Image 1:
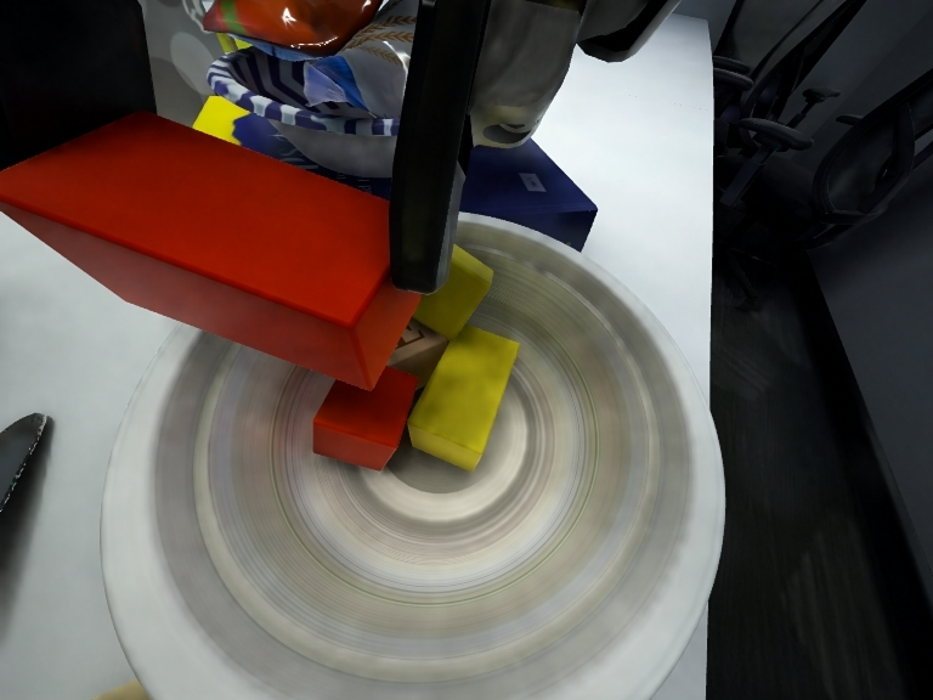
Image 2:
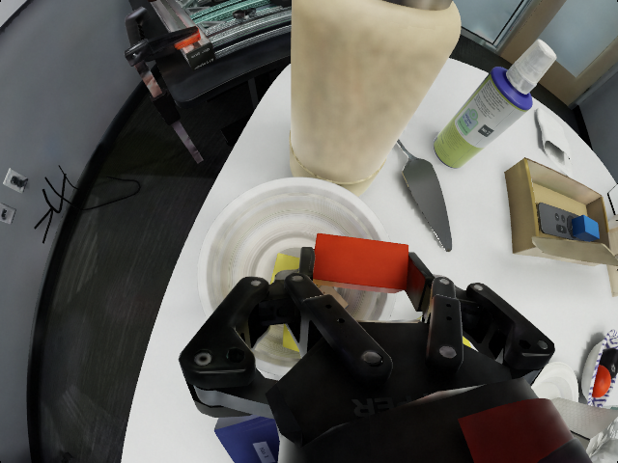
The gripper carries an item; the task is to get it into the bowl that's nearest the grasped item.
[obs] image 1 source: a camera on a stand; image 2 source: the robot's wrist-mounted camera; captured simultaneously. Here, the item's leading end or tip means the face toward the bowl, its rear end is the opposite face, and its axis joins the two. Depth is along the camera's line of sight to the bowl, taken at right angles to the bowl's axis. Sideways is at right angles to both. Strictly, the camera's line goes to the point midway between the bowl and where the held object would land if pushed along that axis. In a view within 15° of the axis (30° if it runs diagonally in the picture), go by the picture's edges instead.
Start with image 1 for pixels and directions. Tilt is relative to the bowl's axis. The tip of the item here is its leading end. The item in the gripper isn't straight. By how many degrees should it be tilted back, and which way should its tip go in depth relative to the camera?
7°, tip toward the camera
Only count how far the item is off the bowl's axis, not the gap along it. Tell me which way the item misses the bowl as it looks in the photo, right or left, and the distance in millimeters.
Left, 35 millimeters
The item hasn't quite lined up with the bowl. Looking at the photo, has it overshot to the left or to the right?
It has overshot to the left.
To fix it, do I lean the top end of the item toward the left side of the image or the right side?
Left side
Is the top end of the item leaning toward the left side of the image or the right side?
Right side
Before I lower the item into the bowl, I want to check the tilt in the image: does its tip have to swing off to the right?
Yes
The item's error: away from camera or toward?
Away from the camera.
